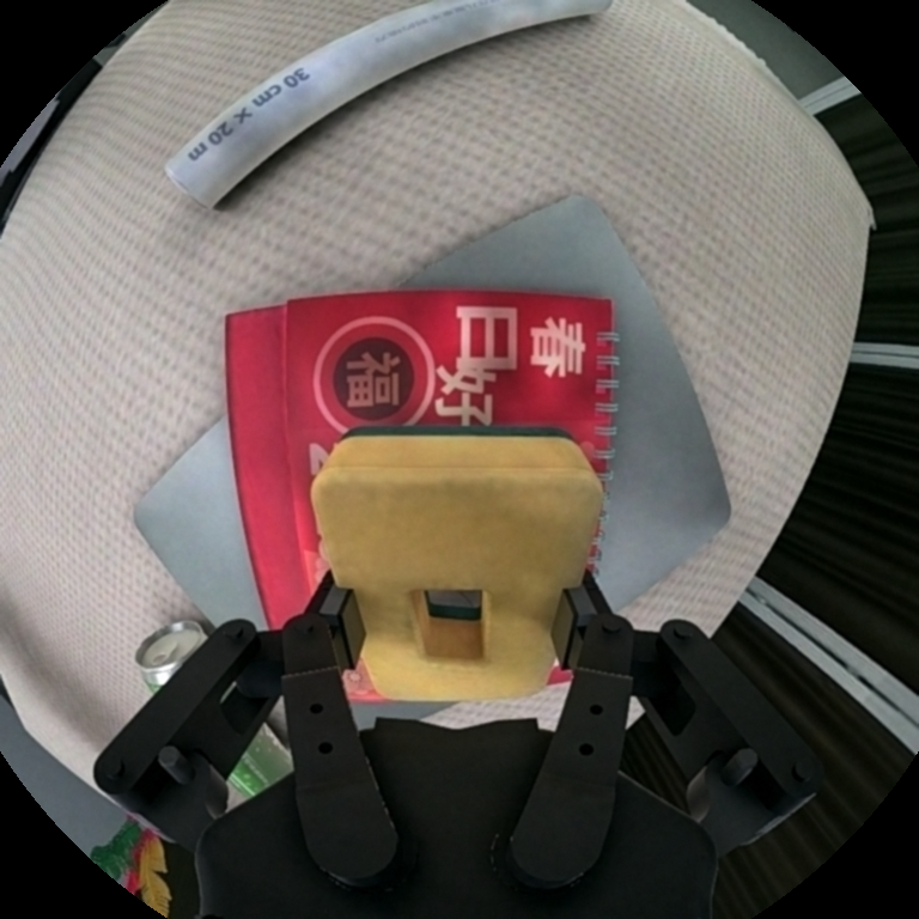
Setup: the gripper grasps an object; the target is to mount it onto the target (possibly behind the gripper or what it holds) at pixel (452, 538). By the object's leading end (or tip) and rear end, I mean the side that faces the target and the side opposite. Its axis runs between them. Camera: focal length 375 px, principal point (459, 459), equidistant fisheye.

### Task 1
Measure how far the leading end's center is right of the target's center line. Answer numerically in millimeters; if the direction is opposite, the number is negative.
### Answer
0
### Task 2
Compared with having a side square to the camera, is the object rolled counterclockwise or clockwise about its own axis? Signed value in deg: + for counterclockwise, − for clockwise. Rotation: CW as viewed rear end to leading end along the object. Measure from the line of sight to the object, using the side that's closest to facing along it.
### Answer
0
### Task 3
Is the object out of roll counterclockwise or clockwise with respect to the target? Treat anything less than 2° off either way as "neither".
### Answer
neither
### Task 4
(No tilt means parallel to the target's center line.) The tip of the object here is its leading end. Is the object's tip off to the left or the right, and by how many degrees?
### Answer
The right, 8°
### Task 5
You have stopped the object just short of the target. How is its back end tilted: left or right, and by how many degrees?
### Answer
Left, 8°
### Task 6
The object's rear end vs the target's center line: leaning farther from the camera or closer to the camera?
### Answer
farther
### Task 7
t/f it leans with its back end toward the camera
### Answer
false
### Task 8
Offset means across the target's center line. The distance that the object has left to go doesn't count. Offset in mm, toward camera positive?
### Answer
2 mm
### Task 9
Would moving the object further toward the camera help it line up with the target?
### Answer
No
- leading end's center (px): (457, 568)
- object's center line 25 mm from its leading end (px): (456, 622)
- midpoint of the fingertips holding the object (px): (458, 578)
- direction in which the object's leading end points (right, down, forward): [0.00, -0.46, 0.89]
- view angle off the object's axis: 44°
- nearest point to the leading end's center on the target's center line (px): (459, 572)
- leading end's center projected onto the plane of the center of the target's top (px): (450, 535)
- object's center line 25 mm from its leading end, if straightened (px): (465, 607)
